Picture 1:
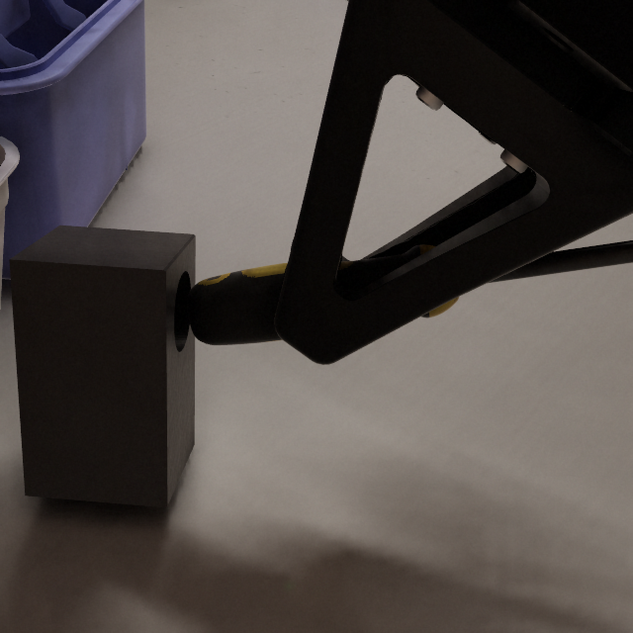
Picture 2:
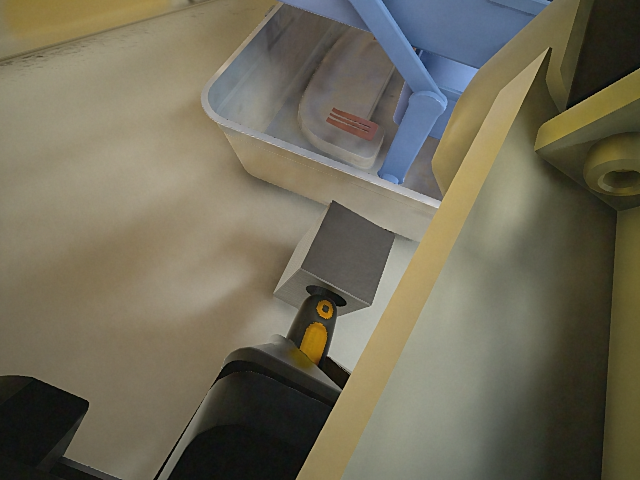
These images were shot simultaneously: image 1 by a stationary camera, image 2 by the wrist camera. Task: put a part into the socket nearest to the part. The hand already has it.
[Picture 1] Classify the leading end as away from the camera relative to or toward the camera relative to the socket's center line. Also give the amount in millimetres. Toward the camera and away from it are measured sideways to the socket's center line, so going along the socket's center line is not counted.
toward, 0.3 mm
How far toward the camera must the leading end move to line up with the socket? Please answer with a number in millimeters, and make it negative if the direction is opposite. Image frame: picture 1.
-0.3
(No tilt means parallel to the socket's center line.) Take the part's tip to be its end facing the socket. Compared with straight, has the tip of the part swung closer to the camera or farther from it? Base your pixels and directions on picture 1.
farther
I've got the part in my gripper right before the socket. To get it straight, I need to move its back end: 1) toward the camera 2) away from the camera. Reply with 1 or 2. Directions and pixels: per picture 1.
2
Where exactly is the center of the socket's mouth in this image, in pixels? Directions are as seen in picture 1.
(183, 311)
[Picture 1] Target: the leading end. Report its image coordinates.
(190, 314)
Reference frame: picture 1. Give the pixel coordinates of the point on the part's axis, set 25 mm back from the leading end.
(294, 299)
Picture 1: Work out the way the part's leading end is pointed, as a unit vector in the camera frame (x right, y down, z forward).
[-0.98, 0.14, 0.13]
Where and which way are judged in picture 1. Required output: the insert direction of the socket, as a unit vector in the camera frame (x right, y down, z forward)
[-1.00, -0.07, 0.06]
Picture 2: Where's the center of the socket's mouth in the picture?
(325, 296)
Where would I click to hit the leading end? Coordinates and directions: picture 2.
(322, 299)
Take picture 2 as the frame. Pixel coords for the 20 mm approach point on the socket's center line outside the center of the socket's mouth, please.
(307, 341)
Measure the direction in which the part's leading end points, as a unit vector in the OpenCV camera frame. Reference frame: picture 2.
[0.30, -0.72, 0.62]
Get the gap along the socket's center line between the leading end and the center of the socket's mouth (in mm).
1.9 mm
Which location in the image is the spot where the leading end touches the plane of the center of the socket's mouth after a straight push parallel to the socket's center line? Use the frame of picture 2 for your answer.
(324, 295)
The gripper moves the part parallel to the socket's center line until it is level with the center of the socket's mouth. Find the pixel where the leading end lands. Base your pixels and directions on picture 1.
(182, 314)
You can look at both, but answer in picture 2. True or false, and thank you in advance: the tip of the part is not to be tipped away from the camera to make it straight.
True
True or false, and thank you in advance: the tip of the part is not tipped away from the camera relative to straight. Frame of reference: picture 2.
False
